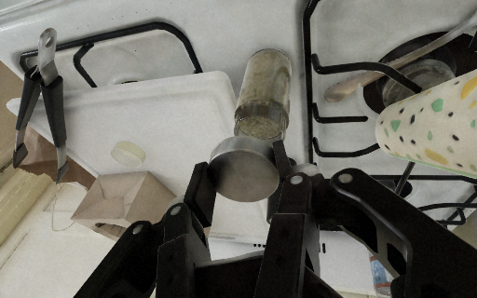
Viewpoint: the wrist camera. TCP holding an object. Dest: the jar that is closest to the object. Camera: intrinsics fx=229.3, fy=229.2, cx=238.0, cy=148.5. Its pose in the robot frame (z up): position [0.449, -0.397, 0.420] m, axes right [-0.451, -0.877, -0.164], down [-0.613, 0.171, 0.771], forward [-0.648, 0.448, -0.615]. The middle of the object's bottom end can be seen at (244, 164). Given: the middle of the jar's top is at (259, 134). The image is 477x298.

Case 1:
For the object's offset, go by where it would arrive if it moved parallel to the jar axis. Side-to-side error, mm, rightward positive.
-6.5 mm

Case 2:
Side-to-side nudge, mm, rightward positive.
6.5 mm

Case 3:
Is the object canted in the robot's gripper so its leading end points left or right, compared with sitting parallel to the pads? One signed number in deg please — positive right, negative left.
8

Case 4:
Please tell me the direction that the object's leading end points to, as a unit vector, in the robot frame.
[-0.21, 0.13, -0.97]

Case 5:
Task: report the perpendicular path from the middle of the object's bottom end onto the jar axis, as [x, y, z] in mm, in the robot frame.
[-6.0, -4.0, 0.0]

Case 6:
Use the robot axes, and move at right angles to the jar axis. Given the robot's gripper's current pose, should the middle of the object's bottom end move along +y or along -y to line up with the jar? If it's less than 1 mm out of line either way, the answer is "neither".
-y

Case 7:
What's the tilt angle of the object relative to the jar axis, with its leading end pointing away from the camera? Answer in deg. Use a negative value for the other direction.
14

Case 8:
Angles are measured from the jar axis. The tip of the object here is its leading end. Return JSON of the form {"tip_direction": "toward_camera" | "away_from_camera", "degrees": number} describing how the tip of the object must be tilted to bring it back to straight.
{"tip_direction": "toward_camera", "degrees": 14}

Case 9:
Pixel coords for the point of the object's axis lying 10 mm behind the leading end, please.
(242, 174)

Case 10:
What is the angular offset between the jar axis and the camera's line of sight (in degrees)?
48 degrees

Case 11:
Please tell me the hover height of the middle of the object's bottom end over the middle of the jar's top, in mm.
30.2 mm

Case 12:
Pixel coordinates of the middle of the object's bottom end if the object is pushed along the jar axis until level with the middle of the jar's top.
(250, 130)

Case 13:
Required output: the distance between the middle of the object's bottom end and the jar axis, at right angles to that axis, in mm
7.2 mm
